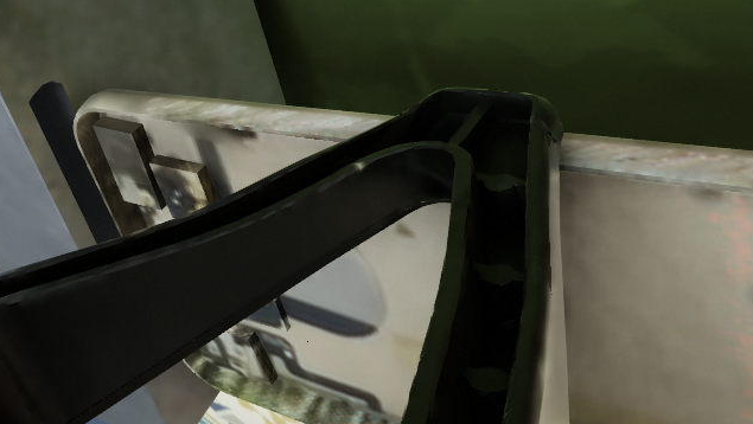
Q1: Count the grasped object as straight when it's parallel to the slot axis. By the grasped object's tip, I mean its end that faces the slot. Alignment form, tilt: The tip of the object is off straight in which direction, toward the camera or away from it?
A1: The tip is off straight by 4.3° away from the camera.
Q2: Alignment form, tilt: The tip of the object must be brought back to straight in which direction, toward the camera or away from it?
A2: The tip must be brought back 4.3° toward the camera.
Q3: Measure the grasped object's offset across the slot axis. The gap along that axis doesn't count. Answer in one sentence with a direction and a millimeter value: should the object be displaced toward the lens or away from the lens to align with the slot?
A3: It should be displaced 2 mm toward the lens.
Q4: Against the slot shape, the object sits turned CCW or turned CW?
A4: CW
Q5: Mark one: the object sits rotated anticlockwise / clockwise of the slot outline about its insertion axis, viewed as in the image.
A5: clockwise
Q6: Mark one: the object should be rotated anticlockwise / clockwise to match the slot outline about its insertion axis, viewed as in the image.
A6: anticlockwise
